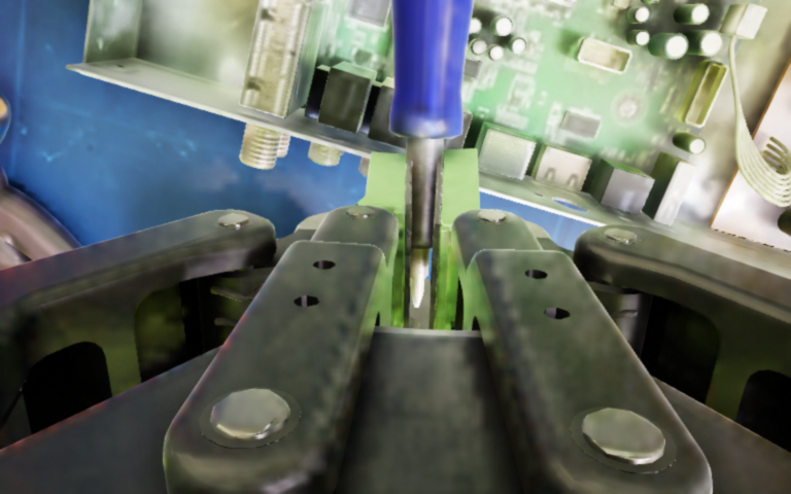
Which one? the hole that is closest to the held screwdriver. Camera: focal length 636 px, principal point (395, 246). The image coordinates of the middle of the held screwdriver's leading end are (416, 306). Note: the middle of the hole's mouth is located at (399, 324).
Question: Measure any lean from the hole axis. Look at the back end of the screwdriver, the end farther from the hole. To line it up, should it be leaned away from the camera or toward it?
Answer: Toward it
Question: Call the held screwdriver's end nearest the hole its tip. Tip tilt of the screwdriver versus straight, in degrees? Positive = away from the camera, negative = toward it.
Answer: -7°
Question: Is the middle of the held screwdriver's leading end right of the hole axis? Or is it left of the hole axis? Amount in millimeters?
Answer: Right, 3.7 mm
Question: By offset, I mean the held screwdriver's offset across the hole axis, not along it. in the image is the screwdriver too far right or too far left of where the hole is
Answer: too far right
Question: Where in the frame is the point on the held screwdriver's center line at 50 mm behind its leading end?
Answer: (428, 76)
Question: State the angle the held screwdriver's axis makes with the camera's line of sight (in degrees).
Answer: 72 degrees
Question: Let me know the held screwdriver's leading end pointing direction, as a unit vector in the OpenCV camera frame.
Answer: [-0.04, 0.97, 0.22]
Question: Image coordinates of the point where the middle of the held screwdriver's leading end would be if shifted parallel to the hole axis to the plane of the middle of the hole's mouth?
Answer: (415, 326)
